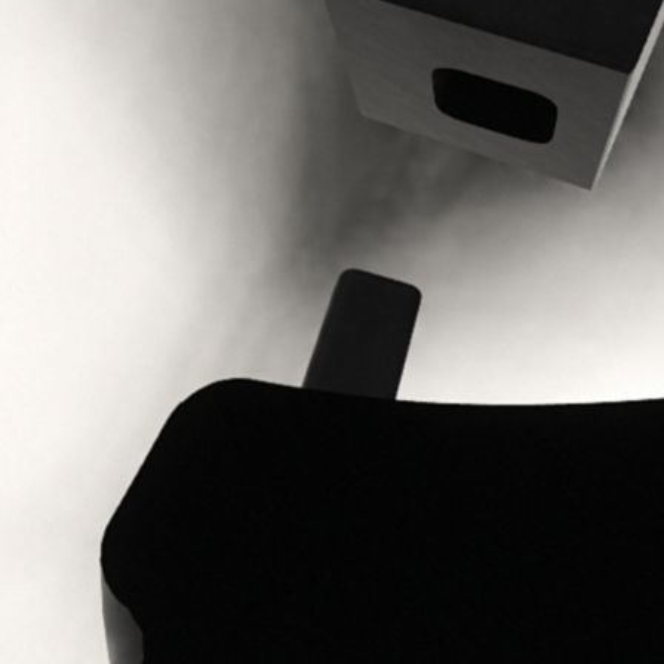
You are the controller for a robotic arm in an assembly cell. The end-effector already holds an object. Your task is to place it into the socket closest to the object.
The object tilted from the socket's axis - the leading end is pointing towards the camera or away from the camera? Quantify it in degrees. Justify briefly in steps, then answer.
If it were straight, the object would be seen about 81° from end-on
It's seen about 74° from end-on
Its back end leans 81 - 74 = 7° towards the camera, so its leading end points away from the camera
Answer: Away, 7°
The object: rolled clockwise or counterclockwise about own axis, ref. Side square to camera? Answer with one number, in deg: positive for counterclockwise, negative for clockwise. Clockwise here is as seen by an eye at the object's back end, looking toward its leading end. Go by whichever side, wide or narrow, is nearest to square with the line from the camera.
-4
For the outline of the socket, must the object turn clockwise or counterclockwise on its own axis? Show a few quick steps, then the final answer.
Across its leading end, its midline runs from (337, 275) to (417, 299)
Matched to the socket, that would run from (337, 278) to (418, 296)
So it's rolled about 13° clockwise
Answer: Counterclockwise
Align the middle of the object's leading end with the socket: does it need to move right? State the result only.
Yes
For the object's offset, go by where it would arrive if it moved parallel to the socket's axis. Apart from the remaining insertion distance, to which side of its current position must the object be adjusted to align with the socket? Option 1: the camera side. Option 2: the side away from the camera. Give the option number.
1
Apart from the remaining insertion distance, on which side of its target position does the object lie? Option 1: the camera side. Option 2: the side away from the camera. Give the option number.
2
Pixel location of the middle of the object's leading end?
(377, 287)
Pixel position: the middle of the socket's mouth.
(493, 107)
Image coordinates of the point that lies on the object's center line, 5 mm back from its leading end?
(363, 335)
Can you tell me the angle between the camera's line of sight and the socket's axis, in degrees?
70°
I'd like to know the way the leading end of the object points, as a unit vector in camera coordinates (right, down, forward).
[0.29, -0.95, 0.11]
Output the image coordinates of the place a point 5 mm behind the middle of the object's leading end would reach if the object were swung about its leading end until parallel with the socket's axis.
(358, 335)
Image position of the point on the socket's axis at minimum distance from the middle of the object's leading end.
(419, 286)
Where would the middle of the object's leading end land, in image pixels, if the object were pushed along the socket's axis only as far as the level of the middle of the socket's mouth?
(444, 125)
